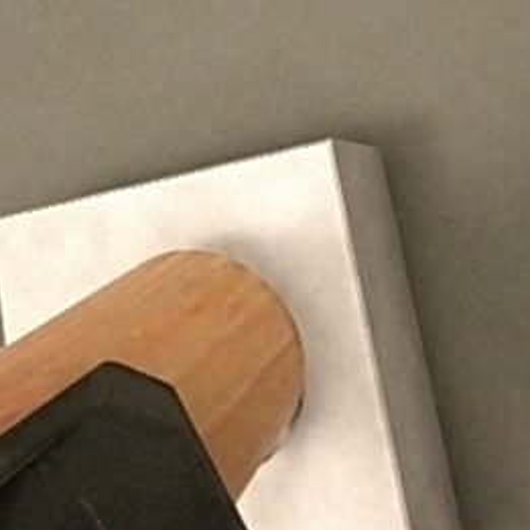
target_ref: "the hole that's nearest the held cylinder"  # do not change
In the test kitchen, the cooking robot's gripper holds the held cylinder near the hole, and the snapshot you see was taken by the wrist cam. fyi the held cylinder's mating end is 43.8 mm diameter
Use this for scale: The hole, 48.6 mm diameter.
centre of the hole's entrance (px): (198, 363)
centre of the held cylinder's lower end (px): (199, 352)
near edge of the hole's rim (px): (300, 341)
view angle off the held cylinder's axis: 27°
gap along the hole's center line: 9 mm
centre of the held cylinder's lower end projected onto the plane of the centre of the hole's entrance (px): (220, 347)
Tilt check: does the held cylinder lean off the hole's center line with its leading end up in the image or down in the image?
up
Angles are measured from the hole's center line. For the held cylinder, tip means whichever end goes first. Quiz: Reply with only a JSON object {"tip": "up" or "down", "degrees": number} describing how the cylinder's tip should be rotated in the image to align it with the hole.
{"tip": "down", "degrees": 14}
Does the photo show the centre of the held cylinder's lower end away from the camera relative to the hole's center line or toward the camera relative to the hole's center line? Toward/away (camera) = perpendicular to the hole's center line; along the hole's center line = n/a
toward
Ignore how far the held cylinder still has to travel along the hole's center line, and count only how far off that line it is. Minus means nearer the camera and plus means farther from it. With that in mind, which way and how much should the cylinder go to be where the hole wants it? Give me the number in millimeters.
+6 mm
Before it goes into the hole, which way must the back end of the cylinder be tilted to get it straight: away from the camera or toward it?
The back end must be tilted 6° away from the camera.
